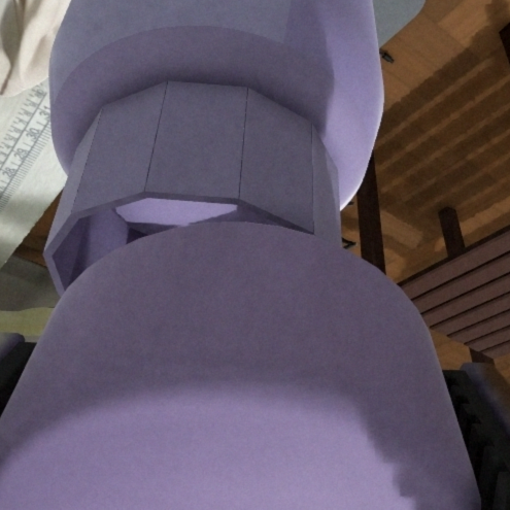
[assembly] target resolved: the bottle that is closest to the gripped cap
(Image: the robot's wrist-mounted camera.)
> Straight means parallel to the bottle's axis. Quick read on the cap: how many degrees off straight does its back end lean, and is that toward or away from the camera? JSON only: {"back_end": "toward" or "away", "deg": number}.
{"back_end": "toward", "deg": 20.4}
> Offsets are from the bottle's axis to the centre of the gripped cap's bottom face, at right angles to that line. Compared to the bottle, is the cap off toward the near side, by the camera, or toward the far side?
Toward the near side, 3.9 mm.
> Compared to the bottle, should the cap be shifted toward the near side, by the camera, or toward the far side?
Toward the far side, 3.9 mm.
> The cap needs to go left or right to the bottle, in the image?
Left
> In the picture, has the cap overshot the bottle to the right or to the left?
It has overshot to the right.
